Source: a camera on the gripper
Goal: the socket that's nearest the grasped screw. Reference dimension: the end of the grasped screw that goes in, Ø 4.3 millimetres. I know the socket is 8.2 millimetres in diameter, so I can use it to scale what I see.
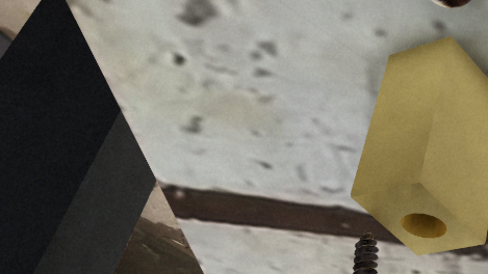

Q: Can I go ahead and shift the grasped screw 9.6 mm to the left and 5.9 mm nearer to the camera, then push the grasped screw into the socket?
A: No. That move goes the wrong way. Tilt the grasped screw's tail end 9° to the left, pivoting on its leading end. Move the grasped screw 9.6 mm to the right and 5.9 mm nearer to the camera. Then slide it straight in.
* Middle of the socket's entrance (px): [423, 225]
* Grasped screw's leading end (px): [367, 232]
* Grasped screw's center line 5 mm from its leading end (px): [365, 258]
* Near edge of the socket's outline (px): [427, 214]

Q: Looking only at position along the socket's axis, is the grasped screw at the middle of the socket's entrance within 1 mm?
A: Yes
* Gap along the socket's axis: 0.4 mm
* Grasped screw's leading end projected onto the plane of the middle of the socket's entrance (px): [367, 230]
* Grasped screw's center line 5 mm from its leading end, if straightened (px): [360, 257]
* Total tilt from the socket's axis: 9°
